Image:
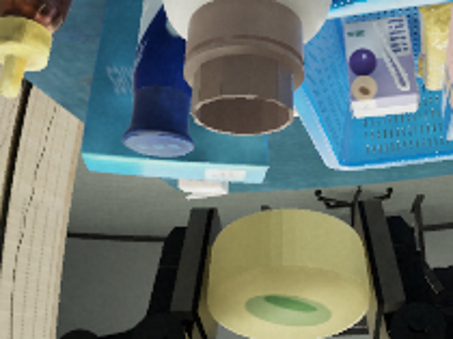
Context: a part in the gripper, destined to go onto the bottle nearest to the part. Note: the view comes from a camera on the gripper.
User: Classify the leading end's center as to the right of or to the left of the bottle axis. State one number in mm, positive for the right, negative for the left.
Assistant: 13.1
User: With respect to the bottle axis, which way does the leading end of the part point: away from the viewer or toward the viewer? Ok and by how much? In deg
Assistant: 27° away
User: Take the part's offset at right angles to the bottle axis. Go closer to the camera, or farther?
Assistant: Farther.
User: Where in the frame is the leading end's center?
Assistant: (287, 253)
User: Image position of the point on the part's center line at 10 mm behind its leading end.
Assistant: (288, 284)
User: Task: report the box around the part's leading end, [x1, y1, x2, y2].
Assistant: [212, 206, 362, 290]
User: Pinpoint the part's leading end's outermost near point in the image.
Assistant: (291, 205)
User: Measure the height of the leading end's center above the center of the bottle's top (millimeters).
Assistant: 47.0
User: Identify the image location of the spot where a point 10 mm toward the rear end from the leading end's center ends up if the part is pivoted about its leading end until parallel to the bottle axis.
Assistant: (288, 289)
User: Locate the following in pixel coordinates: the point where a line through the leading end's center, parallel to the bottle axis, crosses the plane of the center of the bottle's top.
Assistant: (285, 95)
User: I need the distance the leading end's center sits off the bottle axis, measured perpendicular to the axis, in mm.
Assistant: 21.5
